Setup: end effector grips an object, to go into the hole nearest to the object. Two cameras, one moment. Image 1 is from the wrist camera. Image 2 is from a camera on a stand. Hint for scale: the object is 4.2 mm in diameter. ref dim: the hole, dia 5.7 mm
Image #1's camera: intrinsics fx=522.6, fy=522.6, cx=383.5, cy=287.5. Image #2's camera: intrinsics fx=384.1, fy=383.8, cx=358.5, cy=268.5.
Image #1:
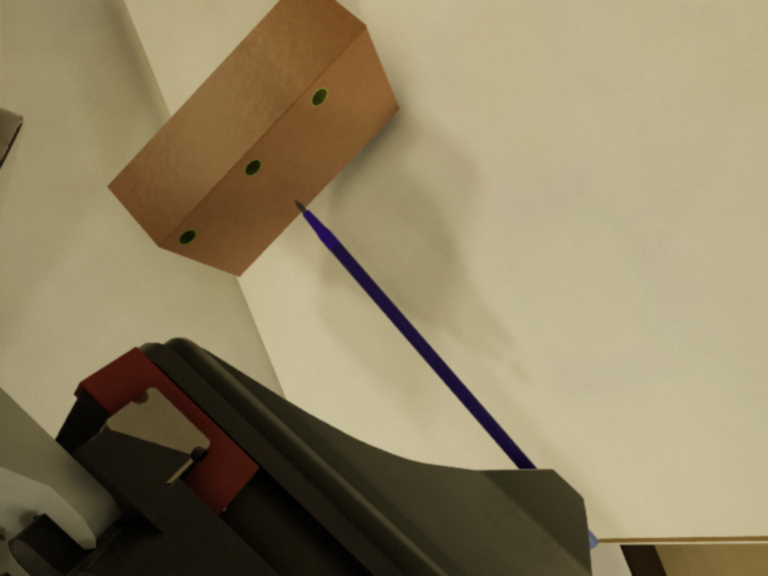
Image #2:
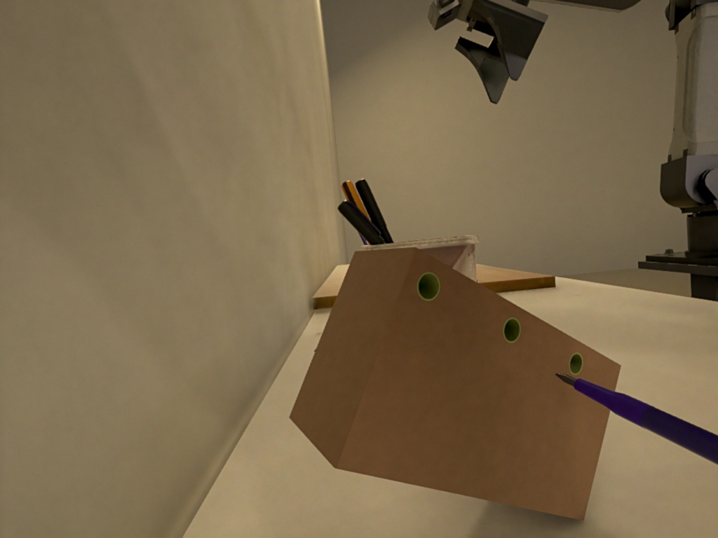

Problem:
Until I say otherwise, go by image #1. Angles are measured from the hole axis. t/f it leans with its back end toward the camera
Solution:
false
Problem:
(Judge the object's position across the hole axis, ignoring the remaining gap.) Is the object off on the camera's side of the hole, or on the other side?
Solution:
the other side
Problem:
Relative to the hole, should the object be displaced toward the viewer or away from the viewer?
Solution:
Toward the viewer
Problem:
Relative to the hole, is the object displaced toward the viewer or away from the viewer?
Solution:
Away from the viewer
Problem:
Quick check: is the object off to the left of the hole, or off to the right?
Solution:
It's off to the right.
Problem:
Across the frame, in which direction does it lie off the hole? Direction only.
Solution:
right
